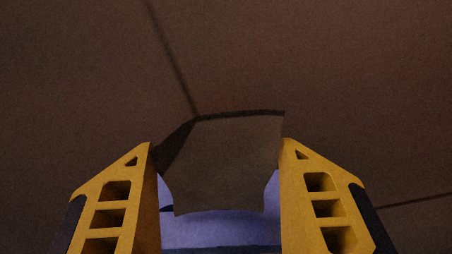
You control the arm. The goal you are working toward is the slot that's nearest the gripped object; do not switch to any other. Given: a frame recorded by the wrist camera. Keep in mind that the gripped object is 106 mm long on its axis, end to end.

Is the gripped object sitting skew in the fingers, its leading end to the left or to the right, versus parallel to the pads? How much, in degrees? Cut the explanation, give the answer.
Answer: 2° left

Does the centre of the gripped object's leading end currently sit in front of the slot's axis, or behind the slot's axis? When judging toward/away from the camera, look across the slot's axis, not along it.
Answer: in front

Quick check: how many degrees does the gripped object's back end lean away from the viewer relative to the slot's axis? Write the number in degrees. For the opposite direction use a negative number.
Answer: 0

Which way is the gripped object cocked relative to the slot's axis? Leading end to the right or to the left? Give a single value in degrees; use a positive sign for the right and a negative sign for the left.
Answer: +1

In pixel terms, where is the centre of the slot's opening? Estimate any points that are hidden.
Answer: (203, 205)

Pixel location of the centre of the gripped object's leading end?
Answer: (218, 212)

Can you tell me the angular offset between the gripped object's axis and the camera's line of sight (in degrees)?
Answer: 20

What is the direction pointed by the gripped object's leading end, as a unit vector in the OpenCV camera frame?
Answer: [-0.03, 0.57, 0.82]

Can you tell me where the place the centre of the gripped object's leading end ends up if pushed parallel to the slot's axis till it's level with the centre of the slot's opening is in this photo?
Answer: (218, 214)
